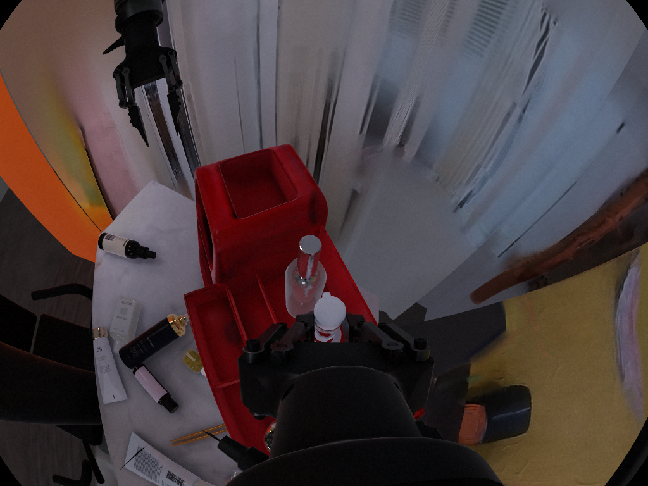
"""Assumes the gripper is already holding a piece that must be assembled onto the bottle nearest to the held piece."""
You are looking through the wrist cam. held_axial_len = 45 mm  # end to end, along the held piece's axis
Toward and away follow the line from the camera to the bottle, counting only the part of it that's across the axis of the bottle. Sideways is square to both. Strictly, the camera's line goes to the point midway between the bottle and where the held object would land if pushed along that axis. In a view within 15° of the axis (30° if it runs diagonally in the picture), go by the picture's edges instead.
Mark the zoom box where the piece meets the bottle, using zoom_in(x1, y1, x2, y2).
zoom_in(270, 260, 370, 360)
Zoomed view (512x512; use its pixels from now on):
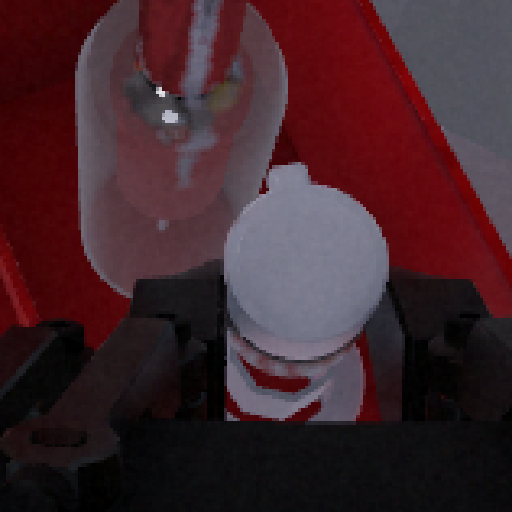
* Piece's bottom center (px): (292, 308)
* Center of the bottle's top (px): (284, 347)
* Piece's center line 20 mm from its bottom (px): (298, 289)
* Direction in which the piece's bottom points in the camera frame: [-0.03, 0.43, 0.90]
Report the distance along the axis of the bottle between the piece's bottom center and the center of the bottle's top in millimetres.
Can't tell exactly when looking along the axis: roughly 0 to 18 mm. A look from the side would help.
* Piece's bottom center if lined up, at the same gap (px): (289, 338)
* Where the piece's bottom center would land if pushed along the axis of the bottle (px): (287, 317)
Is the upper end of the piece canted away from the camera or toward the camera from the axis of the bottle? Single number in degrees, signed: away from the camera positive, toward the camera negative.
-7.7
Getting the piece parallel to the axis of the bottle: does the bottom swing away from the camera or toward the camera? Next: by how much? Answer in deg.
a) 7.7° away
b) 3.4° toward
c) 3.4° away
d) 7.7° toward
d
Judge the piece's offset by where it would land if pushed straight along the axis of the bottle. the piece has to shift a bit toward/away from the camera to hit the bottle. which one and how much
toward, 5.2 mm
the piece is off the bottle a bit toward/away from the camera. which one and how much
away, 5.2 mm
